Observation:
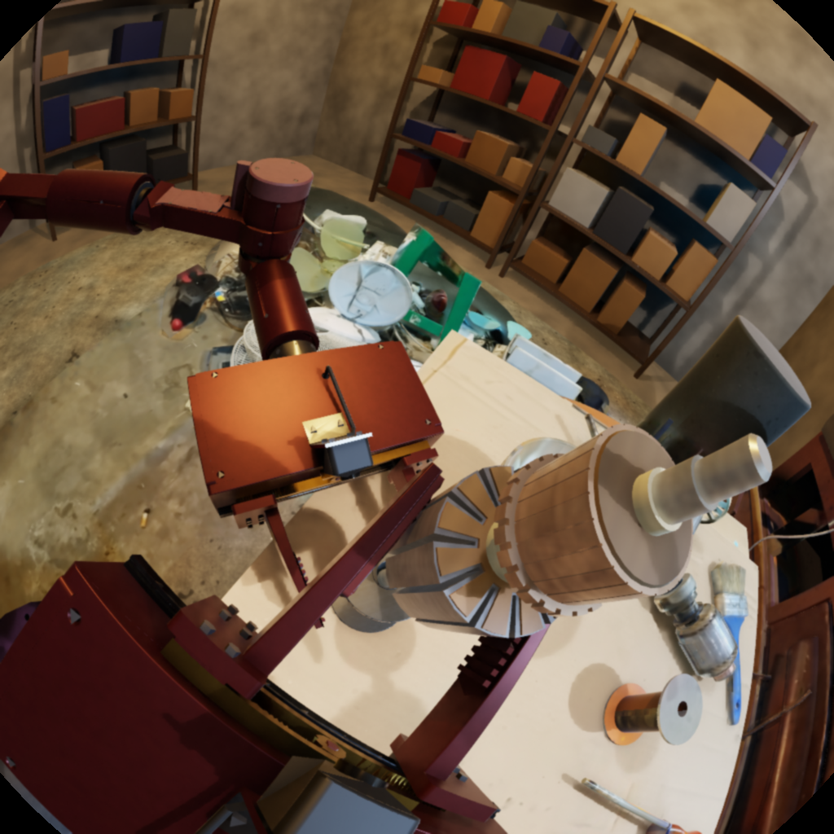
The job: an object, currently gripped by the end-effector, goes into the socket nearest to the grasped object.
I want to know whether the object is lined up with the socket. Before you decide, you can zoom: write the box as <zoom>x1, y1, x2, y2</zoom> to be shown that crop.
<zoom>340, 520, 440, 620</zoom>
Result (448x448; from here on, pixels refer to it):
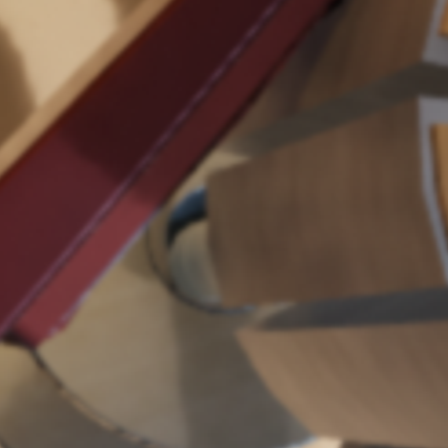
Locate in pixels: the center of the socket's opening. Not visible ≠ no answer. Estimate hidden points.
(222, 239)
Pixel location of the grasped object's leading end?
(206, 261)
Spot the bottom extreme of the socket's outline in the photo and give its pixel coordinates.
(221, 292)
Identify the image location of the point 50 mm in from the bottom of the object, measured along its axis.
(354, 234)
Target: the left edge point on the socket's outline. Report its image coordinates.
(167, 234)
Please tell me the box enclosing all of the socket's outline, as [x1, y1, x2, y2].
[168, 187, 276, 292]
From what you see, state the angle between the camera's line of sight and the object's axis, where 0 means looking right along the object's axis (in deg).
16 degrees
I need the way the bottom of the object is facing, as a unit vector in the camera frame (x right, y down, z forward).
[-0.35, 0.44, 0.83]
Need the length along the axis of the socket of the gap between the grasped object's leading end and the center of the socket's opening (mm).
3.1 mm
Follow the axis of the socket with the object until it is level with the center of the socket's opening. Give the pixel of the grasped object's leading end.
(201, 267)
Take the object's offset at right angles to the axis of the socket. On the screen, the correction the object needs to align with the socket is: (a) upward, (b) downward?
(a) upward
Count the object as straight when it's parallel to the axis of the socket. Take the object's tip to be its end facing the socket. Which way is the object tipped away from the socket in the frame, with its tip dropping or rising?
rising
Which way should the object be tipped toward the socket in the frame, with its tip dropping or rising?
dropping
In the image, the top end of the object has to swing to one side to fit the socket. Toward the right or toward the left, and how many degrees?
Toward the left, 4°
